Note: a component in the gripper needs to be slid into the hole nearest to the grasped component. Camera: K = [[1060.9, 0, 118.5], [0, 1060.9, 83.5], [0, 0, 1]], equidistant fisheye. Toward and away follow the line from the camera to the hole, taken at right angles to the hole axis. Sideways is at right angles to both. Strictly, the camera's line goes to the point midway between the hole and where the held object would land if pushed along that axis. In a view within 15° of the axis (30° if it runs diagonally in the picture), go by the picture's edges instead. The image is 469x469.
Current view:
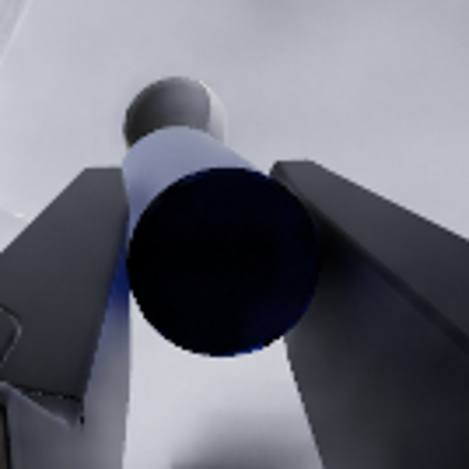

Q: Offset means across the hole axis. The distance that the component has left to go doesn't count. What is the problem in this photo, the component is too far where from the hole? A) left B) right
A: A
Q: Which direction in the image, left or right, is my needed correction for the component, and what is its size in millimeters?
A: Right, 4.1 mm
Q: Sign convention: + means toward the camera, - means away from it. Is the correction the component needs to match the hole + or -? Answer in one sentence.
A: The correction is -.
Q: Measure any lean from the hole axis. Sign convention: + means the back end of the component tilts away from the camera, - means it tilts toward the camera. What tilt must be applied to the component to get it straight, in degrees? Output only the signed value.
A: +11
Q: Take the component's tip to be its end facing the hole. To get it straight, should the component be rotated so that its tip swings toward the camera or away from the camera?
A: Toward the camera
